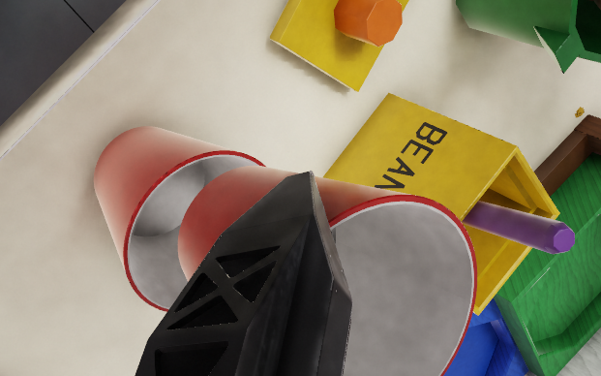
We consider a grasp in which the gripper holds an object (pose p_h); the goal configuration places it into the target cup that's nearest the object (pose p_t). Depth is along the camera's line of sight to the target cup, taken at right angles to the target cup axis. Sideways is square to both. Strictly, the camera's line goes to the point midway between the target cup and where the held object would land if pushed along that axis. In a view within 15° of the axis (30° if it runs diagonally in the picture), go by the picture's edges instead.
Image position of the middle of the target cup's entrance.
[208, 236]
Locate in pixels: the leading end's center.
[242, 233]
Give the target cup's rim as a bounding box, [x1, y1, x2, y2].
[129, 156, 278, 308]
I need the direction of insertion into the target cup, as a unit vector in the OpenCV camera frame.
[-0.51, -0.43, 0.75]
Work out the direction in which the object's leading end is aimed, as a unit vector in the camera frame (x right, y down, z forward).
[-0.46, -0.35, 0.81]
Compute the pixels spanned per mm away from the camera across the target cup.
2.6
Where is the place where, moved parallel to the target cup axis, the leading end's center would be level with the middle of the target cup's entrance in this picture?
[188, 187]
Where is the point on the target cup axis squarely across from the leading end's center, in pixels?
[262, 286]
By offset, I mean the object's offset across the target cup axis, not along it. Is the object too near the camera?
Yes
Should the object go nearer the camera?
No
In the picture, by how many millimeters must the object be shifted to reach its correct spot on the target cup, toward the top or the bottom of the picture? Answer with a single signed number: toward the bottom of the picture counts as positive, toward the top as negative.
+7 mm
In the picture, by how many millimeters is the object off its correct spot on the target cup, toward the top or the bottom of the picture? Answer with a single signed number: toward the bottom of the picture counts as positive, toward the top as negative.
-7 mm
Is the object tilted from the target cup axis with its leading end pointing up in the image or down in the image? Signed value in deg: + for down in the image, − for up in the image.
1.5
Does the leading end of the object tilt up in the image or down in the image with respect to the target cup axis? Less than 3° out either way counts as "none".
none
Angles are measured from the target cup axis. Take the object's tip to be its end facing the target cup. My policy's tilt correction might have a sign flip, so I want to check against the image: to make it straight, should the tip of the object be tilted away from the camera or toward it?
The tip should be tilted toward the camera.
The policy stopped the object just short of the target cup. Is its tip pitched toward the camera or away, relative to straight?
Its tip is pitched away from the camera.
